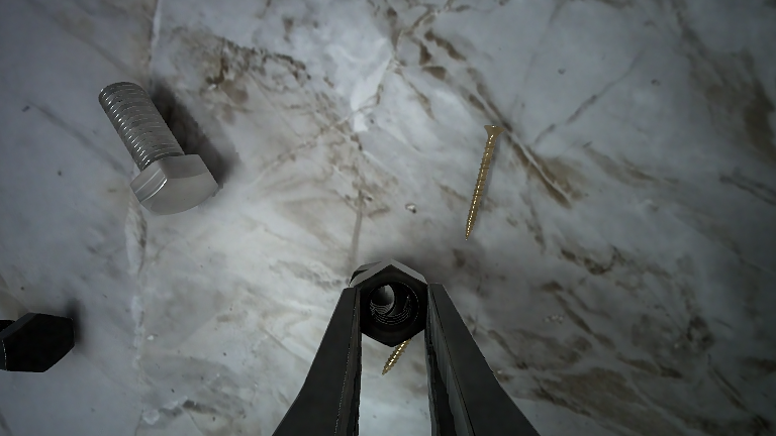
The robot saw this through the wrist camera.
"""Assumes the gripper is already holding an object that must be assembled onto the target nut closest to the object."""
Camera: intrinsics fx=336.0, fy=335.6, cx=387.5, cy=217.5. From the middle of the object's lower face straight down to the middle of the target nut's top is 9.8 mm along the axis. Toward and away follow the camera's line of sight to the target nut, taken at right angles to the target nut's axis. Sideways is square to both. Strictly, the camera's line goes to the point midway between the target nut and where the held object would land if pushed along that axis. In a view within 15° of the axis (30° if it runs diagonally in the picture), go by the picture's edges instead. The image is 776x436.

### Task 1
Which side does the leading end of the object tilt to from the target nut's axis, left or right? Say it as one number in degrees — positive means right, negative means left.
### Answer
-9
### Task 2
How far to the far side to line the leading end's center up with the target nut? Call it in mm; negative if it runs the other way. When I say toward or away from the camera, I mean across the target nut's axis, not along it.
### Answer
7.2
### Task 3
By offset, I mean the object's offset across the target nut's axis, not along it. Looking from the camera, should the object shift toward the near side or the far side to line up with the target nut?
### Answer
Far side
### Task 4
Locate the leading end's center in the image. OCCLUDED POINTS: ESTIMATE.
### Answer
(390, 294)
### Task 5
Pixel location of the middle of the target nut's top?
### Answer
(375, 298)
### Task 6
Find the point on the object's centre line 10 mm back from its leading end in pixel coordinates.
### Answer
(391, 305)
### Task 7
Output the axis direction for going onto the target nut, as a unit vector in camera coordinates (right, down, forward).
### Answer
[0.15, -0.07, 0.99]
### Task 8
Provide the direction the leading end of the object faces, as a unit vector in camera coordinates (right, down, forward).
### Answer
[-0.02, -0.08, 1.00]
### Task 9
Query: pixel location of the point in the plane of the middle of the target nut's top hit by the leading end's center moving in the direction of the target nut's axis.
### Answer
(394, 286)
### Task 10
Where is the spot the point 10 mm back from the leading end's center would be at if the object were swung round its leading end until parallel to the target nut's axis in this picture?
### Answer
(384, 305)
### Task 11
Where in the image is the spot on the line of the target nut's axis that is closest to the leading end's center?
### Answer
(369, 308)
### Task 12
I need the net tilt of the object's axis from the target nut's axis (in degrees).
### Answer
10°
